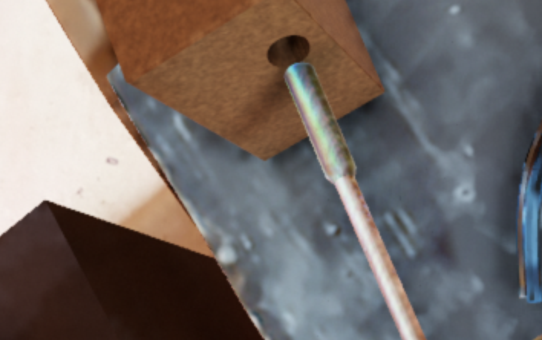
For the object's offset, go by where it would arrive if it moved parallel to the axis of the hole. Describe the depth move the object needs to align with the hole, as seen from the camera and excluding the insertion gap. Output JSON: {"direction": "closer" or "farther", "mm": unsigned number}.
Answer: {"direction": "closer", "mm": 6.9}
